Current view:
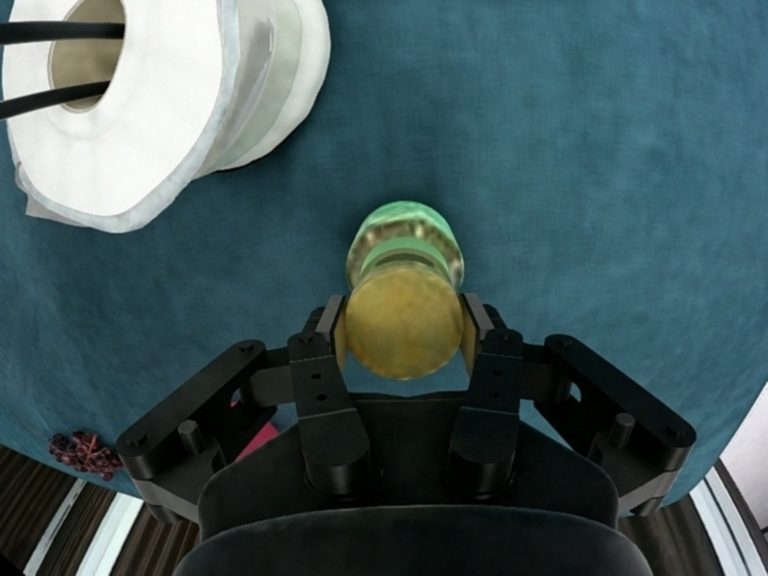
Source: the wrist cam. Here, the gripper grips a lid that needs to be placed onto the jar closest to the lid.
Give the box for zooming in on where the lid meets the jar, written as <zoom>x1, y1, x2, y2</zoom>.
<zoom>290, 190, 500, 400</zoom>
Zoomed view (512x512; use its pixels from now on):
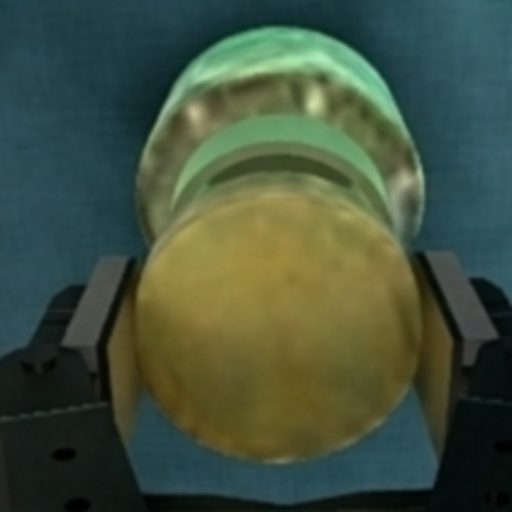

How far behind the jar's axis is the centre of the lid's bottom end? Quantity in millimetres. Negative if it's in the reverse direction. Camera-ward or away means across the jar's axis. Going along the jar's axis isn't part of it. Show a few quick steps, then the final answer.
Leading end at [276, 303], jar at [279, 247]
Gap along the axis ≈ 13.9 mm
Pushed straight on, it lands at [277, 263]
Its miss has a component of 16.4 px away from the viewer
Scale that way ≈ 4.73 px/mm
Offset = 16.4 / 4.73 = 3.5 mm
=> 3.5

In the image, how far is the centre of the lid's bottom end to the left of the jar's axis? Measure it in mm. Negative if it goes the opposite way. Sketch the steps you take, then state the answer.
Leading end at [276, 303], jar at [279, 247]
Gap along the axis ≈ 13.9 mm
Pushed straight on, it lands at [277, 263]
Its miss has a component of 2.3 px to the left
Scale that way ≈ 5.42 px/mm
Offset = 2.3 / 5.42 = 0.4 mm
=> 0.4

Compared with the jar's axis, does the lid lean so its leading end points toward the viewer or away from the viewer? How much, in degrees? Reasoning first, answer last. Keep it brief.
If it were straight, the lid would be seen about 32° from end-on
It's seen about 22° from end-on
Its back end leans 32 - 22 = 10° toward the viewer, so its leading end points away from the viewer
=> Away, 10 degrees

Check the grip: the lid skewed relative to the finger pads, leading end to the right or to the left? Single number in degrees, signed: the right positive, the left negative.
0

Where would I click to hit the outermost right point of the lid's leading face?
[412, 303]

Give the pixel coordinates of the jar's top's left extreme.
[165, 246]

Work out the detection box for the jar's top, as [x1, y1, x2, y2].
[166, 140, 394, 341]

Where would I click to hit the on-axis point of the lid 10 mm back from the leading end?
[277, 326]

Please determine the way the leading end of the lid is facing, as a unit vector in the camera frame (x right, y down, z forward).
[0.04, -0.31, 0.95]

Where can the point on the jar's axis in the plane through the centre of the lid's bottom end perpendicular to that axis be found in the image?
[279, 286]
